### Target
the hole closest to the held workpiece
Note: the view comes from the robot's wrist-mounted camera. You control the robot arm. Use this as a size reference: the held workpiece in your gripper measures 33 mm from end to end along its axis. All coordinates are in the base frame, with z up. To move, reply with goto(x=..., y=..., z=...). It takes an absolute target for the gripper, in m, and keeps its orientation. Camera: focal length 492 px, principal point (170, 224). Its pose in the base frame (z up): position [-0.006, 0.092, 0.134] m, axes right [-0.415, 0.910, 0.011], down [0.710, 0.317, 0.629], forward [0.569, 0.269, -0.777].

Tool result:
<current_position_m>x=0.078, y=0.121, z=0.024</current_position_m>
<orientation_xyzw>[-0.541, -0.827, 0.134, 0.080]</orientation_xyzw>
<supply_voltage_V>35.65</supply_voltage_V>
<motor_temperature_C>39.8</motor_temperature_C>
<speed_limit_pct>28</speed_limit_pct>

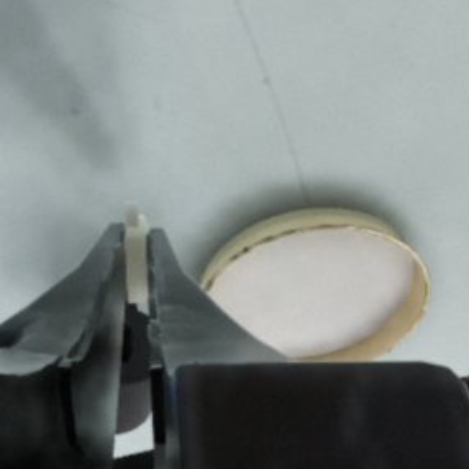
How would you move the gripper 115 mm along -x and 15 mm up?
goto(x=-0.037, y=0.121, z=0.039)
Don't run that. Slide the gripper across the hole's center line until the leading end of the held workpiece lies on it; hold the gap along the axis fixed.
goto(x=0.079, y=0.118, z=0.026)
